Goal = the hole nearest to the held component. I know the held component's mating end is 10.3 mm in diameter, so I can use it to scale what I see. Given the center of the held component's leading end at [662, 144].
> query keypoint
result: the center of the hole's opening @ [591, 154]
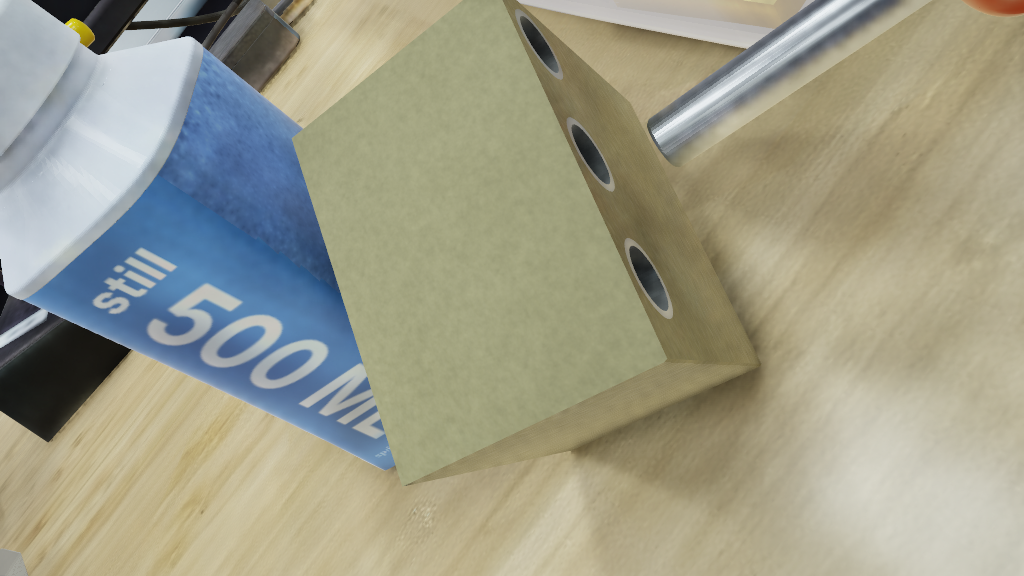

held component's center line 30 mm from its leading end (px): [820, 35]
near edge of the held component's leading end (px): [657, 148]
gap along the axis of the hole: 10.8 mm
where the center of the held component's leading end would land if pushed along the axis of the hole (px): [610, 176]
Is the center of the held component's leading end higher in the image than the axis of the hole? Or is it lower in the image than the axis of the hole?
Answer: lower
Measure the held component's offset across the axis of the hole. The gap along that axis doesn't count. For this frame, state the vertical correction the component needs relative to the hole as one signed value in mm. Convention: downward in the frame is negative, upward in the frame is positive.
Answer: +5.3 mm
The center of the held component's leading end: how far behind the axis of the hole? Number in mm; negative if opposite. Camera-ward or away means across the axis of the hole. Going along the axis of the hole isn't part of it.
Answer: 4.2
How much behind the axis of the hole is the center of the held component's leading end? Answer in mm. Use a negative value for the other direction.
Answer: 4.2
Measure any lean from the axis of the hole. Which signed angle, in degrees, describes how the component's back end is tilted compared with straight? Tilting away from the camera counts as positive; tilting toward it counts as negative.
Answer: -3°
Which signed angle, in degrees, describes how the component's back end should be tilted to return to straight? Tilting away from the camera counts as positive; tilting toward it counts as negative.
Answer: +3°
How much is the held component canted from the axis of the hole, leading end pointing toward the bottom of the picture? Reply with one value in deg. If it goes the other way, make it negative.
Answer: 3
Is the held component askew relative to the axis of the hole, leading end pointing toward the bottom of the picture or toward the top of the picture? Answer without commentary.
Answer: down
